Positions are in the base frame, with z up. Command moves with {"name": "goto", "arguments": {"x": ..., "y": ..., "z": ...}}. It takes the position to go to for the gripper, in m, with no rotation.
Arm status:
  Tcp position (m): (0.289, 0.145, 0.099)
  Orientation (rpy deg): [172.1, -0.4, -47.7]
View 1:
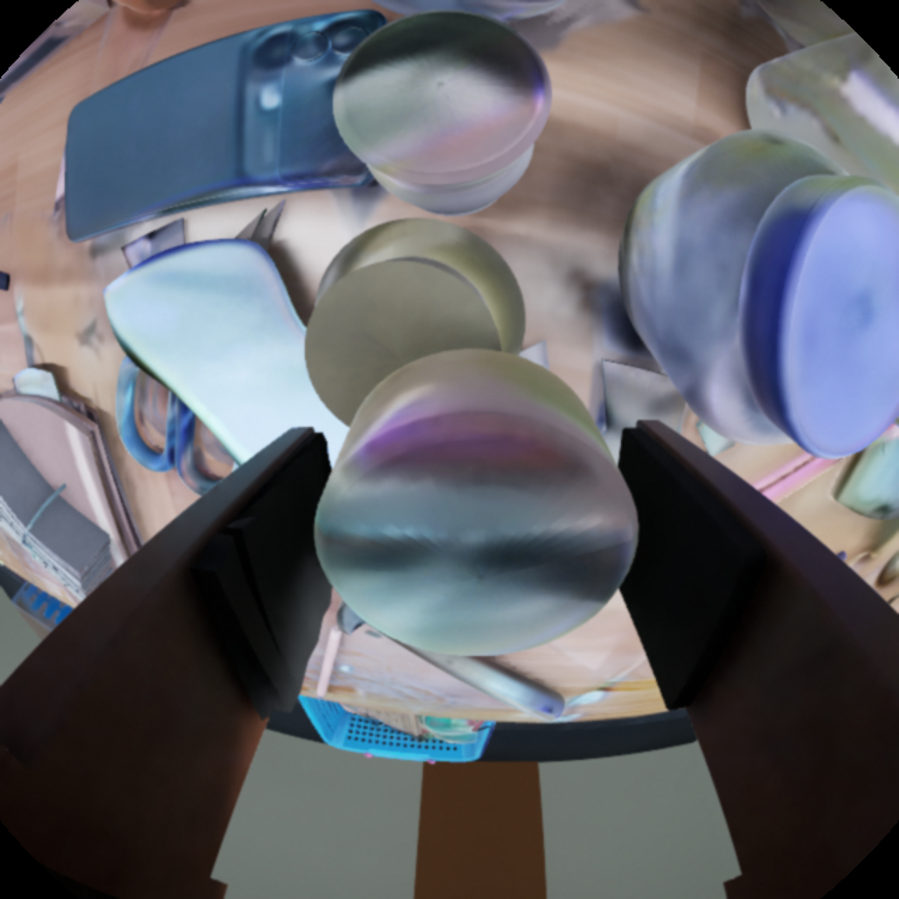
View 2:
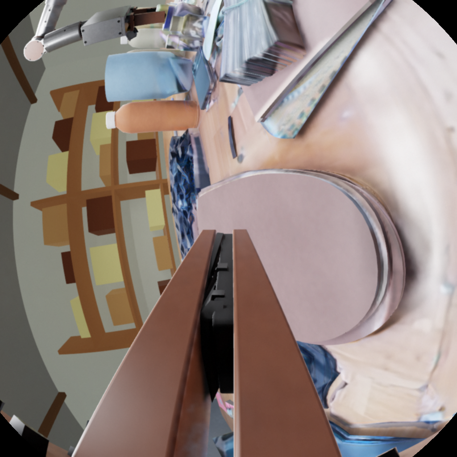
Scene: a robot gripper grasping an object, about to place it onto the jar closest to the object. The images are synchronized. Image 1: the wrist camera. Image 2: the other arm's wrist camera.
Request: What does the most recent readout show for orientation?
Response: [172.1, -0.4, -47.7]
